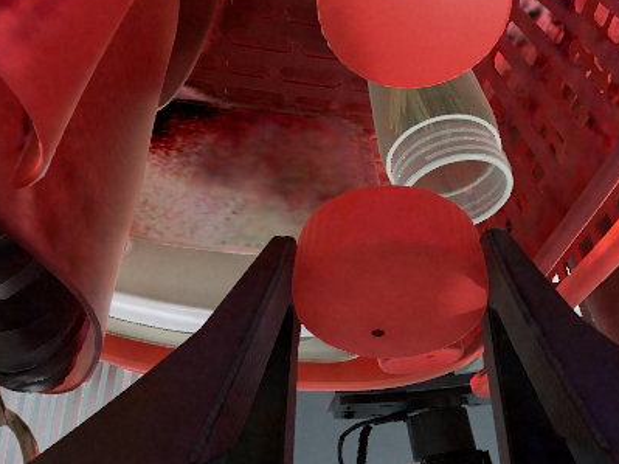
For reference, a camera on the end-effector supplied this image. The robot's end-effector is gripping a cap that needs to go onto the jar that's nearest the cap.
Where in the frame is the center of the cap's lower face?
(389, 256)

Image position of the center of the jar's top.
(457, 198)

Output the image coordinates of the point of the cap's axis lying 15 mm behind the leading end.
(390, 304)

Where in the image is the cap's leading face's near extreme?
(368, 185)

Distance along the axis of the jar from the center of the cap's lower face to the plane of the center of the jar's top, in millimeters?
23.0 mm

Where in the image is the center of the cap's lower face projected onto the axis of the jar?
(478, 263)

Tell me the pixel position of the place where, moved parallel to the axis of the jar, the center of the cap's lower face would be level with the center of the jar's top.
(377, 185)

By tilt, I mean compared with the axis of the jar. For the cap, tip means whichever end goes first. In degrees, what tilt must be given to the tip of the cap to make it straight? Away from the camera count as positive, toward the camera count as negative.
-14°

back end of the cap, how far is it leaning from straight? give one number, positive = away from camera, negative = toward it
-14°

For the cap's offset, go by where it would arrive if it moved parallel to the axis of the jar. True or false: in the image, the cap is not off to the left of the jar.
False

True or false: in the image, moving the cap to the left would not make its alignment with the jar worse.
False

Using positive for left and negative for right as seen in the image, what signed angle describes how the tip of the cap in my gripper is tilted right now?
-4°

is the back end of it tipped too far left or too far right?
left

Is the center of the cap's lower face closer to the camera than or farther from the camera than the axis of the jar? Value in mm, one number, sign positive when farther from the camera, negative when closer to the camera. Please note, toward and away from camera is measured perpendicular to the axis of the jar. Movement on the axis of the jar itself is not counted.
-13.7

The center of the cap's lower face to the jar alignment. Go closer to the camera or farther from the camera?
Farther
